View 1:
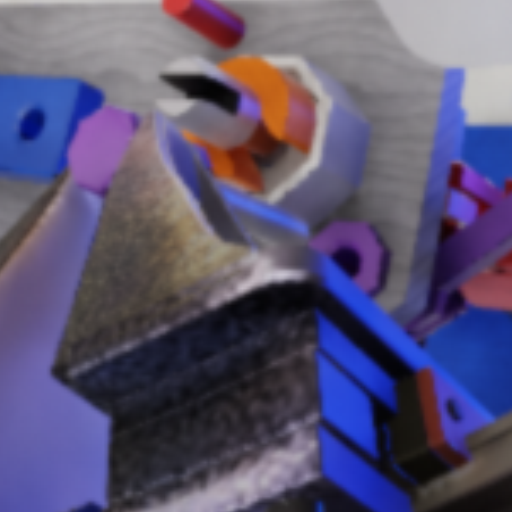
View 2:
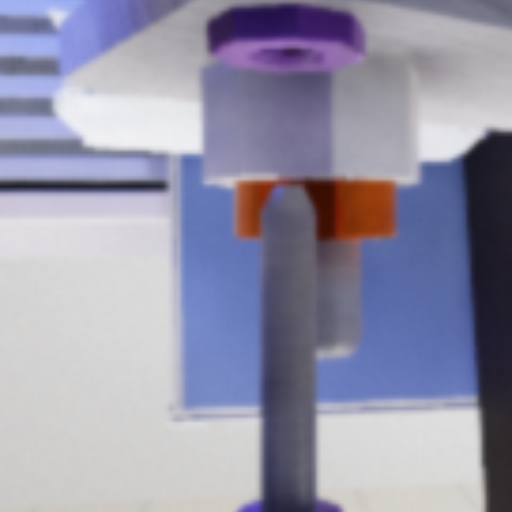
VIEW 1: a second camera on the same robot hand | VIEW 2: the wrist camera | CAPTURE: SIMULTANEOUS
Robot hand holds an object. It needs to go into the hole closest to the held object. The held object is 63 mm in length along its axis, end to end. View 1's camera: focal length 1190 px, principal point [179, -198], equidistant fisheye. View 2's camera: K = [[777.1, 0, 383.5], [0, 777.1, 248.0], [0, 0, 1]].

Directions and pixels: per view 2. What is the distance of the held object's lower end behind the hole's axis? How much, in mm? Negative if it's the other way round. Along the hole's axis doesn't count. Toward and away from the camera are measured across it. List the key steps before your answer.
View 2: leading end at [288, 186], hole at [288, 57]
View 1: leading end at [300, 236], hole at [341, 263]
Let g be the gap along the axis, d the offset away from view 2's camera, and s the offset to the right in view 2
s ≈ -0.1 mm
In view 2 it looks 16.0 mm out along the axis: 0.98 g + 0.21 d = 16.0
In view 1 it looks -1.6 mm across the axis (down is positive): -0.72 d + 0.7 s = -1.6
Solving: g = 15.9 mm, d = 2.1 mm
Final answer: 2.1
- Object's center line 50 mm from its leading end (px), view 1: [150, 170]
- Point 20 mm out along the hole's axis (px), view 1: [291, 241]
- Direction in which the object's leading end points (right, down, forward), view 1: [0.57, 0.49, 0.66]
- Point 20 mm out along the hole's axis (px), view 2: [289, 218]
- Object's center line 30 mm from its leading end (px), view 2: [288, 422]
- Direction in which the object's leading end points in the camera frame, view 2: [0.00, -1.00, 0.00]
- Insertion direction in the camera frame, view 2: [-0.01, -1.00, -0.03]
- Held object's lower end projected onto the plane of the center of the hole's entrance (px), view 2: [287, 61]
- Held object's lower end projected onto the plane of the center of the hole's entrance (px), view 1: [339, 254]
